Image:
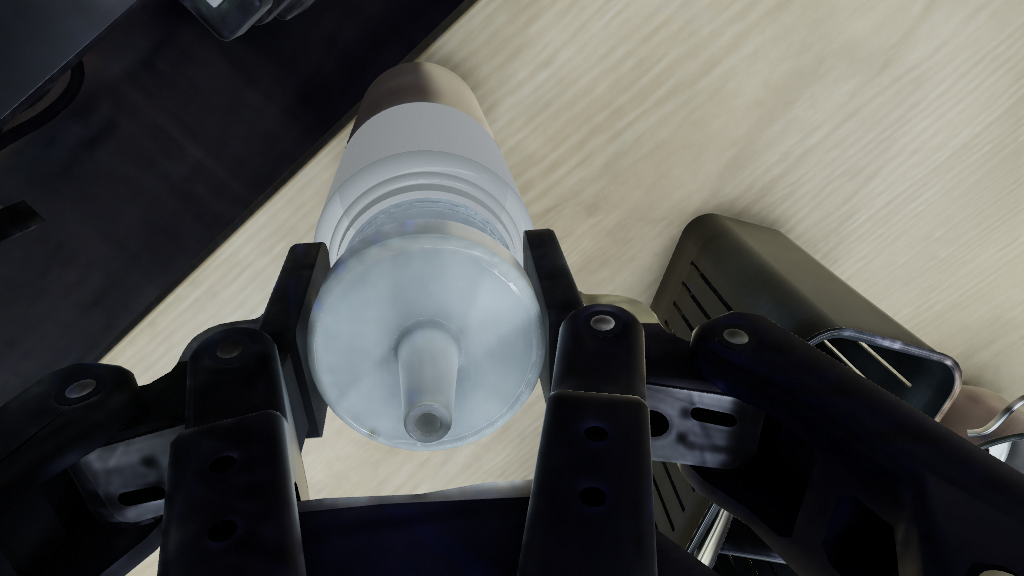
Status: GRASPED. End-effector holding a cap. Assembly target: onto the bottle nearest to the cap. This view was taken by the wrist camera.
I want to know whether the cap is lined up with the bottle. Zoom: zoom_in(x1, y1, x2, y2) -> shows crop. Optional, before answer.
zoom_in(190, 96, 670, 576)
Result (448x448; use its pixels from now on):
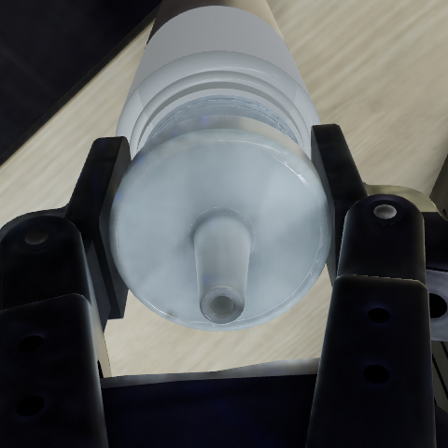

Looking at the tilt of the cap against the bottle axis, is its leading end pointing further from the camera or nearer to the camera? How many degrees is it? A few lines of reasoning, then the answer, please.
Leading end at (222, 214)
30 mm back along its center line: (222, 293)
If it were straight, that would be at (226, 313)
The difference has a component of 19.4 px nearer to the camera
At about 5.41 px/mm, that's 19.4 / 5.41 = 3.6 mm
Its back end leans asin(3.6 / 30) = 7° that way, so its leading end points further from the camera
=> Further, 7°

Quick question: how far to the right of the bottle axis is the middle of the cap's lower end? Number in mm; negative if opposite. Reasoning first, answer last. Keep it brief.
Leading end at (222, 214), bottle at (223, 181)
Gap along the axis ≈ 14.2 mm
Pushed straight on, it lands at (221, 182)
Its miss has a component of 1.7 px to the left
Scale that way ≈ 4.72 px/mm
Offset = 1.7 / 4.72 = 0.4 mm
=> -0.4

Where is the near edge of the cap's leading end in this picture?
(218, 113)

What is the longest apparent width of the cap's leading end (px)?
209 px

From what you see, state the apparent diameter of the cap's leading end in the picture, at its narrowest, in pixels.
190 px

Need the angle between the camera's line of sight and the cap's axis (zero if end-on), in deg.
23°

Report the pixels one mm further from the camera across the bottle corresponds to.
4.2

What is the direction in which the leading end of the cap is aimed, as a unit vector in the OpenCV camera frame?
[-0.11, -0.33, 0.94]

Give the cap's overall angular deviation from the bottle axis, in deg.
7°
